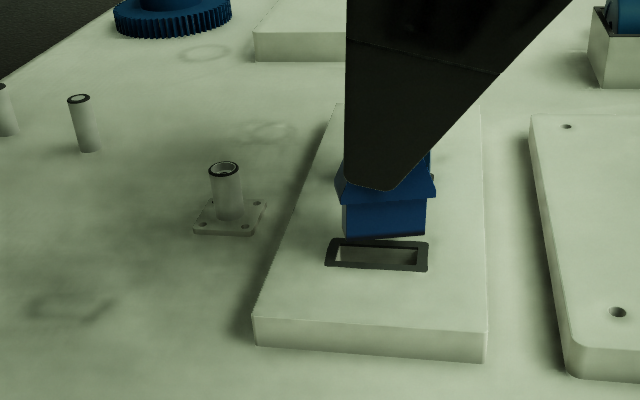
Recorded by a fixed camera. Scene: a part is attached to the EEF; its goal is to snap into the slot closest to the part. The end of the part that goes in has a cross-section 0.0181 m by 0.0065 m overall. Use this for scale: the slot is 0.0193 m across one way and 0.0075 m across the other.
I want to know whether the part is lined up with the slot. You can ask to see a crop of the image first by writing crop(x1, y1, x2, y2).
crop(270, 170, 440, 340)
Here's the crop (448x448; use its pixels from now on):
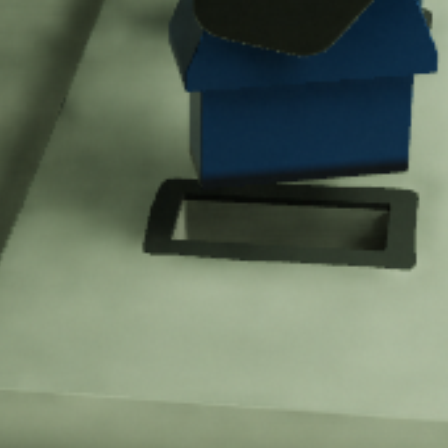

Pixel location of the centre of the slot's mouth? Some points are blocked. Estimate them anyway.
(281, 221)

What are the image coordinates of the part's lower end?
(297, 161)

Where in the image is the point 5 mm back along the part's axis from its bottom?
(298, 111)

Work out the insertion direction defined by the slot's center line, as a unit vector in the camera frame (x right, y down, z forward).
[0.06, 0.86, 0.51]

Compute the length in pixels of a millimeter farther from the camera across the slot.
6.4

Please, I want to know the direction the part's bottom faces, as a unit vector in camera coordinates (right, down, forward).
[0.02, 0.89, 0.47]

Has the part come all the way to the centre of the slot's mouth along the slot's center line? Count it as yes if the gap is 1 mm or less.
No

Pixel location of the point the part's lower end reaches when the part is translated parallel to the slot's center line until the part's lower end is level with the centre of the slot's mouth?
(298, 227)

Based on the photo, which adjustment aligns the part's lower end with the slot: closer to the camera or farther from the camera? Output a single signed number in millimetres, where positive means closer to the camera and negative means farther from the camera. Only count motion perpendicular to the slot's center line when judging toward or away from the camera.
-1

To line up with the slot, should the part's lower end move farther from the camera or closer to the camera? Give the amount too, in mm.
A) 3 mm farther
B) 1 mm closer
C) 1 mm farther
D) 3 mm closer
C

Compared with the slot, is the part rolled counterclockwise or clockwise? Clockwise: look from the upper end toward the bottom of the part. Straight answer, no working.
Counterclockwise

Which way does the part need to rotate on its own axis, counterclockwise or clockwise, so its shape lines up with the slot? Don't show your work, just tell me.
Clockwise

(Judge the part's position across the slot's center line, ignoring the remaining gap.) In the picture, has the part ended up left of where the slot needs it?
No

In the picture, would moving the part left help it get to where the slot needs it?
Yes

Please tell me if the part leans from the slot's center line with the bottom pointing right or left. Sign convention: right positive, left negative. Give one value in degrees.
-2

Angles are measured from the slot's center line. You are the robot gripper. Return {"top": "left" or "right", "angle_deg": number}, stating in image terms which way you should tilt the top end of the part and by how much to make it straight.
{"top": "left", "angle_deg": 2}

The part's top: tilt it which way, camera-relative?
Toward the camera.
